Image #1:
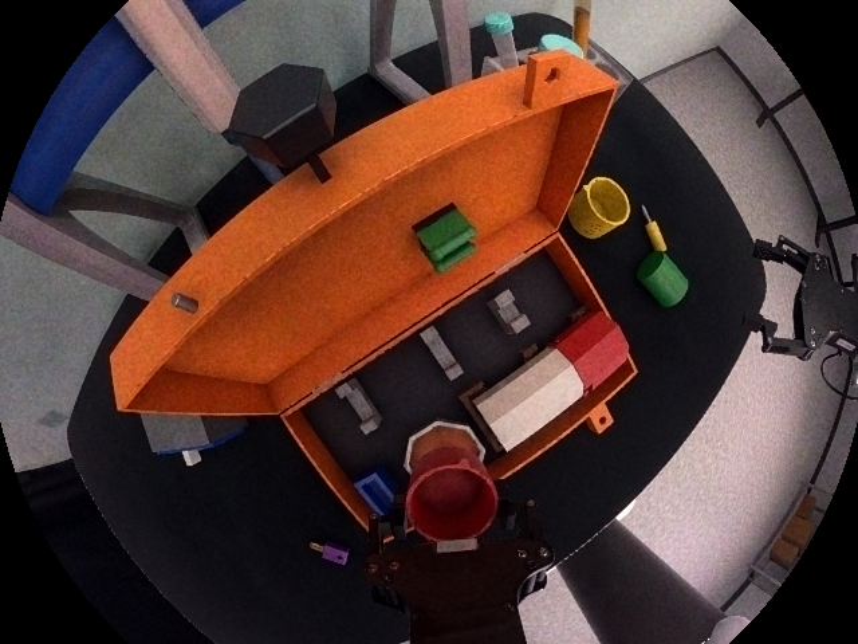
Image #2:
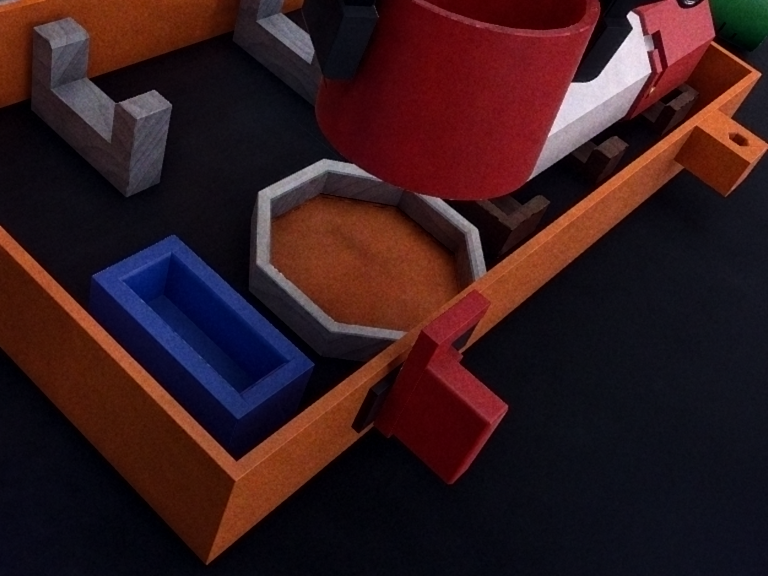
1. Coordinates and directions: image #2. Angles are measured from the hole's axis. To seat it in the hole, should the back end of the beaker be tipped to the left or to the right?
right
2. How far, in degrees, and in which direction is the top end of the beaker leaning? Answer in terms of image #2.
4.3° to the left
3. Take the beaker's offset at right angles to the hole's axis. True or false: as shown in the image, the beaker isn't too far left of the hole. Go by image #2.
True
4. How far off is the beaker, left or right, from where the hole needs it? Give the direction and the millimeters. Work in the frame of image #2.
0.8 mm right
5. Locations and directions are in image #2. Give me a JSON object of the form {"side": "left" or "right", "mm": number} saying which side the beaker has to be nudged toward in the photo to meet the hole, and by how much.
{"side": "left", "mm": 0.8}
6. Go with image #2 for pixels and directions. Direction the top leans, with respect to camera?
Away from the camera.
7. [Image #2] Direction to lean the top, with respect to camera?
Toward the camera.
